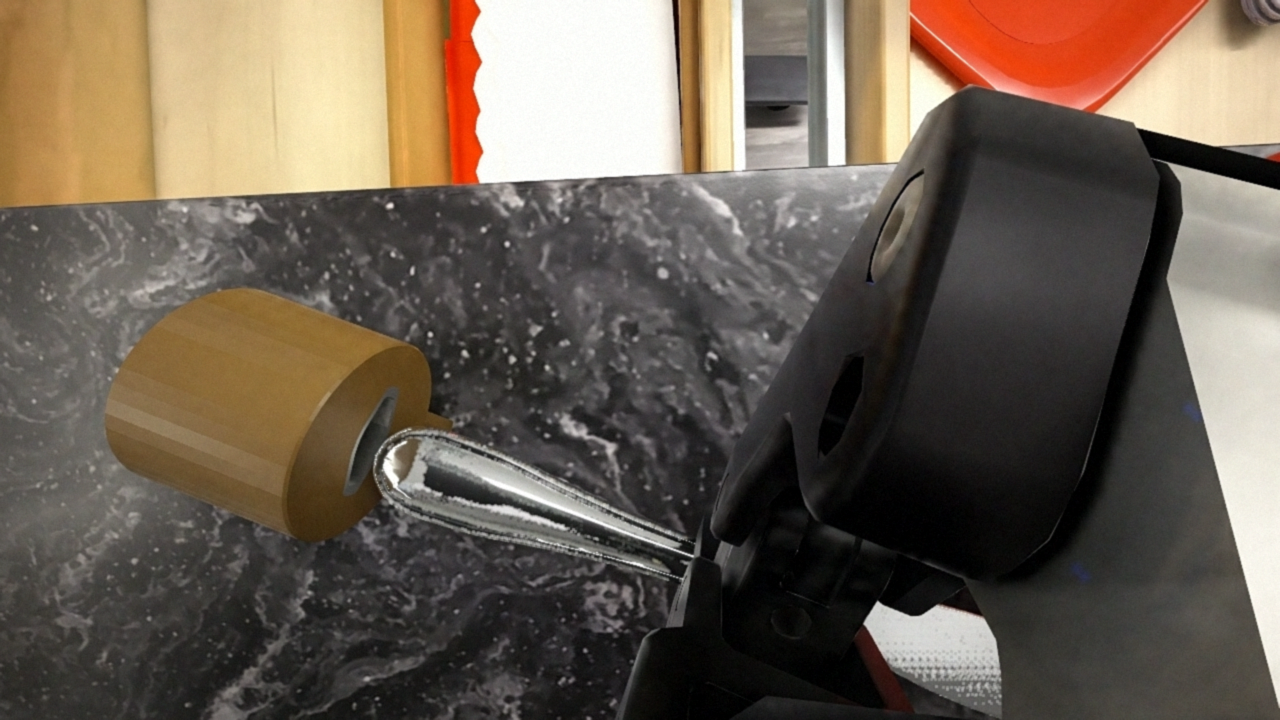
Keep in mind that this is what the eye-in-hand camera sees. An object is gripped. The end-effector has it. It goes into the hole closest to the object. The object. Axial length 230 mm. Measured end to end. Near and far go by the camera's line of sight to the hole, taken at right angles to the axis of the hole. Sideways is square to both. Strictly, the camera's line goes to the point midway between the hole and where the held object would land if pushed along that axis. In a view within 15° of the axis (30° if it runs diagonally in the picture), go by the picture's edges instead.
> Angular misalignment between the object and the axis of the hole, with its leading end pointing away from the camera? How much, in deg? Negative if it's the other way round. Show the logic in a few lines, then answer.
If it were straight, the object would be seen about 64° from end-on
It's seen about 67° from end-on
Its rear end leans 67 - 64 = 3° farther from the camera, so its leading end points closer to the camera
=> -3
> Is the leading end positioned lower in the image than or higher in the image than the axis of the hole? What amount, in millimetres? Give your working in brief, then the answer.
Leading end at (377, 454), hole at (372, 440)
Gap along the axis ≈ 1.8 mm
Pushed straight in, it lands at (370, 451)
Its miss has a component of 11.1 px down in the image
Scale that way ≈ 4.69 px/mm
Offset = 11.1 / 4.69 = 2.4 mm
=> lower, 2.4 mm
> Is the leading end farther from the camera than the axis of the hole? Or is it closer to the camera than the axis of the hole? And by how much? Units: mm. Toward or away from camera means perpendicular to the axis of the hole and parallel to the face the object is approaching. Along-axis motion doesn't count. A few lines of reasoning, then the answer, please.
Leading end at (377, 454), hole at (372, 440)
Gap along the axis ≈ 1.8 mm
Pushed straight in, it lands at (370, 451)
Its miss has a component of 4.0 px farther from the camera
Scale that way ≈ 2.14 px/mm
Offset = 4.0 / 2.14 = 1.9 mm
=> farther, 1.9 mm
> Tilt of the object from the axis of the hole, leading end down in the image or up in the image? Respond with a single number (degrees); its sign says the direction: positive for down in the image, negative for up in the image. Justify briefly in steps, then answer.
Leading end at (377, 454)
50 mm back along its center line: (583, 524)
If it were straight, that would be at (580, 532)
The difference has a component of 8.7 px up in the image
At about 4.7 px/mm, that's 8.7 / 4.7 = 1.9 mm
Its rear end leans asin(1.9 / 50) = 2° that way, so its leading end points down in the image
=> 2
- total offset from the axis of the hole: 3.0 mm
